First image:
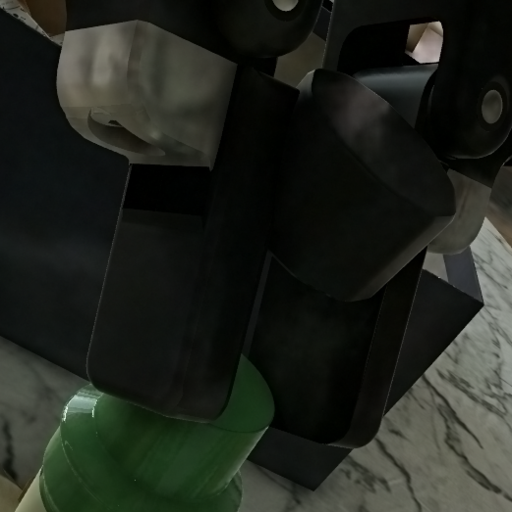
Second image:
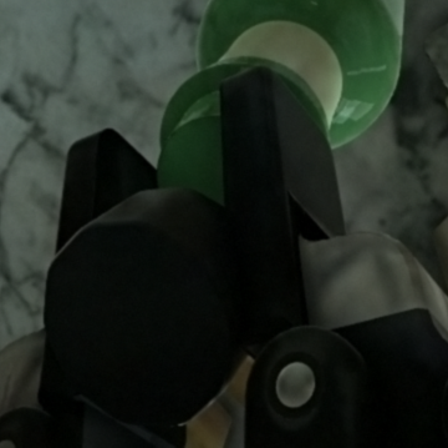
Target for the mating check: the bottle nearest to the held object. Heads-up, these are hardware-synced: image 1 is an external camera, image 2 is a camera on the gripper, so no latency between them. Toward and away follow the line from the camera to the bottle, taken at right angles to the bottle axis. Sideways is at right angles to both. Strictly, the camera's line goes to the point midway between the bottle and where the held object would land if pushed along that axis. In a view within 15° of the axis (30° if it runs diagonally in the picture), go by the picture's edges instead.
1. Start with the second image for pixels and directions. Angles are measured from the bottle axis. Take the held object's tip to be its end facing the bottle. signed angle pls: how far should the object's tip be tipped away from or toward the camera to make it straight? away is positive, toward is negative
-2°
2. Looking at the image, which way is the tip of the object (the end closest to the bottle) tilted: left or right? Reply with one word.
right
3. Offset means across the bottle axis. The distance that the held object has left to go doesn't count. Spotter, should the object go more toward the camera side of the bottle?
Yes
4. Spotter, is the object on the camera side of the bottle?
No
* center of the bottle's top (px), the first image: (210, 376)
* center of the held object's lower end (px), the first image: (303, 230)
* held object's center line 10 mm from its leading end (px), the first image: (359, 171)
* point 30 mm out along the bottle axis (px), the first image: (340, 189)
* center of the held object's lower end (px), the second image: (181, 276)
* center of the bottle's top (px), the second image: (221, 182)
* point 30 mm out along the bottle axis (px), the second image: (164, 281)
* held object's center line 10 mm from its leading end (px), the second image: (148, 310)
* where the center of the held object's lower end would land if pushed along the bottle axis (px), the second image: (221, 204)
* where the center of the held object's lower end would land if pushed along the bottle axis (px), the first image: (212, 361)
